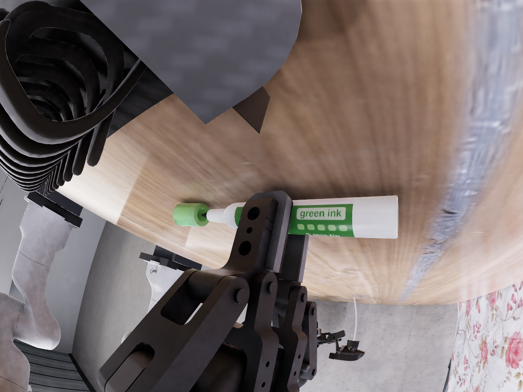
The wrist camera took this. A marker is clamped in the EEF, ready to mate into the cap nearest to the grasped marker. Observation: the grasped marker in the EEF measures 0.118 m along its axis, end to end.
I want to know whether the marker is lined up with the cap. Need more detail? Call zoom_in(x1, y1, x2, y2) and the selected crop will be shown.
zoom_in(160, 160, 260, 260)
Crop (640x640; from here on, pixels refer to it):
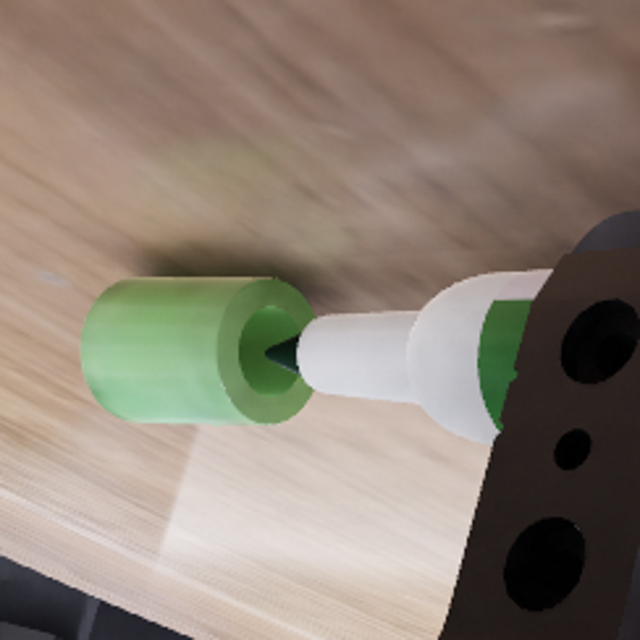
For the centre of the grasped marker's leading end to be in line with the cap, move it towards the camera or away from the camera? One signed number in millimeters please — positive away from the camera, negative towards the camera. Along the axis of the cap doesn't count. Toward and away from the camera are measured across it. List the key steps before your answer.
Leading end at [275, 353], cap at [271, 351]
Gap along the axis ≈ 1.1 mm
Pushed straight in, it lands at [268, 353]
Its miss has a component of 2.9 px towards the camera
Scale that way ≈ 6.78 px/mm
Offset = 2.9 / 6.78 = 0.4 mm
So: 0.4
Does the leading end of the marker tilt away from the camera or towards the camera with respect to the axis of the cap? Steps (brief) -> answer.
If it were straight, the marker would be seen about 44° from end-on
It's seen about 40° from end-on
Its back end leans 44 - 40 = 4° towards the camera, so its leading end points away from the camera
So: away
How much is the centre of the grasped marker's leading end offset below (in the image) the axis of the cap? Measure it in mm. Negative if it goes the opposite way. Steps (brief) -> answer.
Leading end at [275, 353], cap at [271, 351]
Gap along the axis ≈ 1.1 mm
Pushed straight in, it lands at [268, 353]
Its miss has a component of 1.5 px down in the image
Scale that way ≈ 9.43 px/mm
Offset = 1.5 / 9.43 = 0.2 mm
So: 0.2
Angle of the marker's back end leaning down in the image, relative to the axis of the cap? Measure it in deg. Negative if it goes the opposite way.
1
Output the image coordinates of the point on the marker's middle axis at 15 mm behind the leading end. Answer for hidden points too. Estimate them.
[374, 356]
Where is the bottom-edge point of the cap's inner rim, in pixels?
[271, 397]
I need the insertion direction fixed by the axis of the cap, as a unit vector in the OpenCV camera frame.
[-0.85, 0.05, 0.52]
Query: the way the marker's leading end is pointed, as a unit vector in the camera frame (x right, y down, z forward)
[-0.82, 0.04, 0.57]
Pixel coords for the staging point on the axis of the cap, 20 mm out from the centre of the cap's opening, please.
[413, 353]
